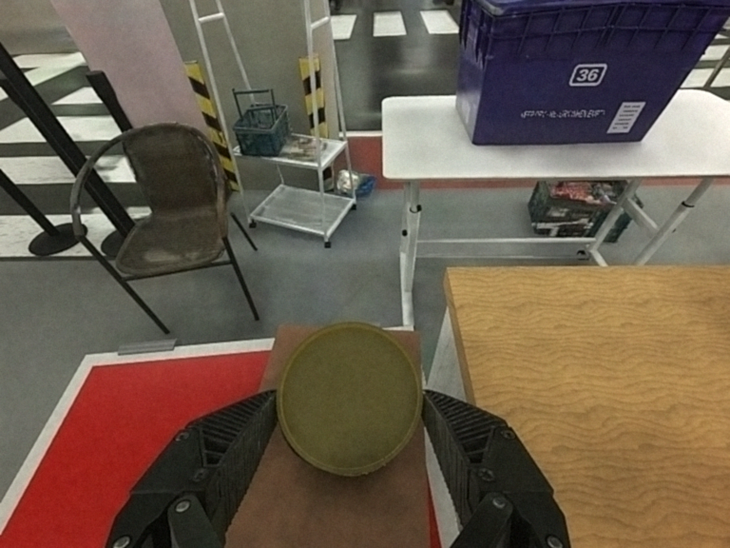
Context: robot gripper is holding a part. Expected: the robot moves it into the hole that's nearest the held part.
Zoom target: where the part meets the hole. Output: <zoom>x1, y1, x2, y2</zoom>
<zoom>170, 248, 470, 548</zoom>
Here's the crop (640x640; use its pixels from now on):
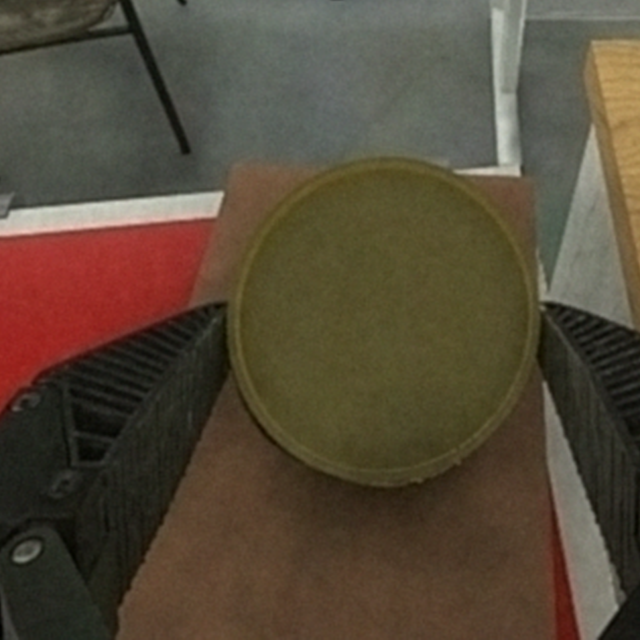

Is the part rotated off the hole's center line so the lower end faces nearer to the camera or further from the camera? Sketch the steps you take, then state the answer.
If it were straight, the part would be seen about 21° from end-on
It's seen about 12° from end-on
Its back end leans 21 - 12 = 9° nearer to the camera, so its lower end points further from the camera
=> Further

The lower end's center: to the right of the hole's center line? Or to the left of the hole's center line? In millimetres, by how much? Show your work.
Lower end at (390, 333), hole at (356, 327)
Gap along the axis ≈ 7.6 mm
Pushed straight in, it lands at (391, 343)
Its miss has a component of 30.8 px to the right
Scale that way ≈ 3.38 px/mm
Offset = 30.8 / 3.38 = 9.1 mm
=> 9.1 mm right

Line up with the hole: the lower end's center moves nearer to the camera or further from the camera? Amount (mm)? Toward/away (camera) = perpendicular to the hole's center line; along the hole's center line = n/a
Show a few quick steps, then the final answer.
Lower end at (390, 333), hole at (356, 327)
Gap along the axis ≈ 7.6 mm
Pushed straight in, it lands at (391, 343)
Its miss has a component of 24.6 px nearer to the camera
Scale that way ≈ 3.34 px/mm
Offset = 24.6 / 3.34 = 7.4 mm
=> 7.4 mm further
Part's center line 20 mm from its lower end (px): (387, 317)
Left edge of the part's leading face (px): (261, 368)
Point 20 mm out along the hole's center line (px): (349, 299)
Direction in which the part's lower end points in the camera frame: [0.00, 0.55, 0.83]
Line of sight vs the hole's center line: 22°
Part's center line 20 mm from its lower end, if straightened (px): (385, 305)
